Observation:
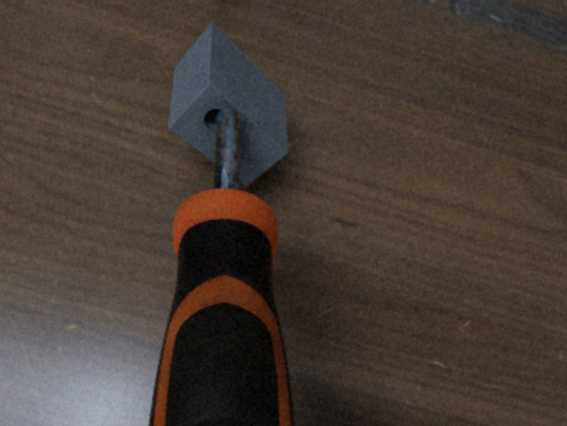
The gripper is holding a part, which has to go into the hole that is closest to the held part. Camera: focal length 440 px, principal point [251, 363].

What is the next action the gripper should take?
Shift the part 3.9 mm left and 4.4 mm farther from the camera. Then slide it straight in.

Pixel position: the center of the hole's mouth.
[217, 121]

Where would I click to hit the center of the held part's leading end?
[227, 118]

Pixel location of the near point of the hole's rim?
[217, 108]

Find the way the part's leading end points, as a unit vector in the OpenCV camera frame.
[-0.01, -0.91, 0.41]

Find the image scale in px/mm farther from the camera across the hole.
2.5

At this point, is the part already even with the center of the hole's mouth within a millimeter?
No

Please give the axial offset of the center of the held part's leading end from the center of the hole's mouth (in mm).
4.2

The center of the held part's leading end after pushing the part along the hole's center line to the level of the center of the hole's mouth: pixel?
[228, 110]
